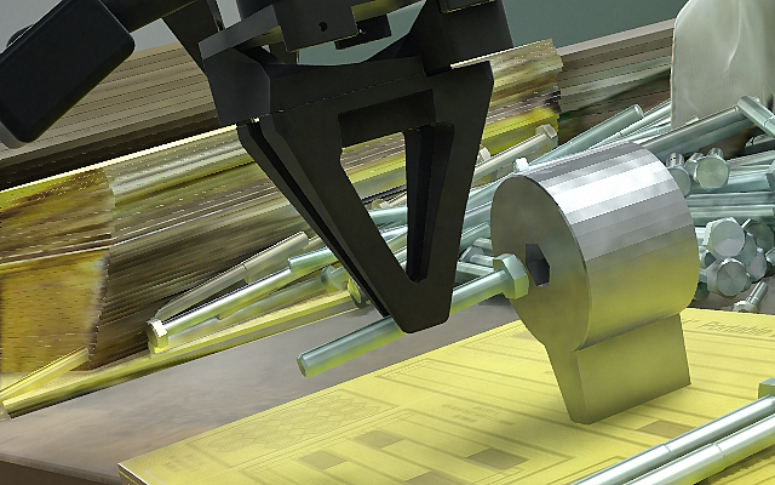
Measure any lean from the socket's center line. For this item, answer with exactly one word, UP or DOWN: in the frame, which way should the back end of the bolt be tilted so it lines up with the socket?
UP

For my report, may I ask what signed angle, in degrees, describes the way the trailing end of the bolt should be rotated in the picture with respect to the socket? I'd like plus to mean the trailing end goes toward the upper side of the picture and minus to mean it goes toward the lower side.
+4°

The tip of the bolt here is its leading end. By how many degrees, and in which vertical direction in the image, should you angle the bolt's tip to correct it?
4° down

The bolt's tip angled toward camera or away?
toward

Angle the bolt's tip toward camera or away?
away
